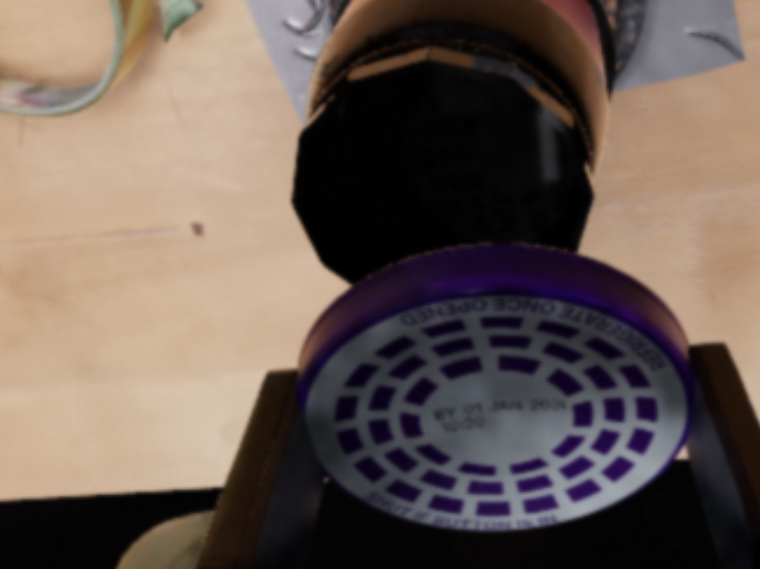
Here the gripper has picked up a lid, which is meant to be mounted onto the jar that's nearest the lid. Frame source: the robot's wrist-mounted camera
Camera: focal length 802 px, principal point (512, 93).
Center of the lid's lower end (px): (496, 383)
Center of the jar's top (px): (441, 200)
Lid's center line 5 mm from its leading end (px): (496, 408)
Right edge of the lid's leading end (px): (685, 392)
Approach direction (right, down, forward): [0.03, -0.42, 0.91]
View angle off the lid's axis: 54 degrees
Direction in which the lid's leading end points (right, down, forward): [-0.03, -0.56, 0.83]
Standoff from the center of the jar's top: 31.1 mm
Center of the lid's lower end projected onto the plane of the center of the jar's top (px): (504, 271)
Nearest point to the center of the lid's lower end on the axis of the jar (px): (419, 303)
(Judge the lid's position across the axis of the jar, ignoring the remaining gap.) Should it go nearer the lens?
Yes
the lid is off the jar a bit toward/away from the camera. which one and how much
away, 15.2 mm
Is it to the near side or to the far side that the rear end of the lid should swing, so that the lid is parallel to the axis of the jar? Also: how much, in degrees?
8 degrees to the near side
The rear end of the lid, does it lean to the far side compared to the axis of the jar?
Yes
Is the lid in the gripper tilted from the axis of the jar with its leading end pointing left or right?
Left
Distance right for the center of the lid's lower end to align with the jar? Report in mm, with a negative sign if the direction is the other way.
-14.6
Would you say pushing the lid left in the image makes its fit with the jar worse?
No
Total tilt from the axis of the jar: 10 degrees
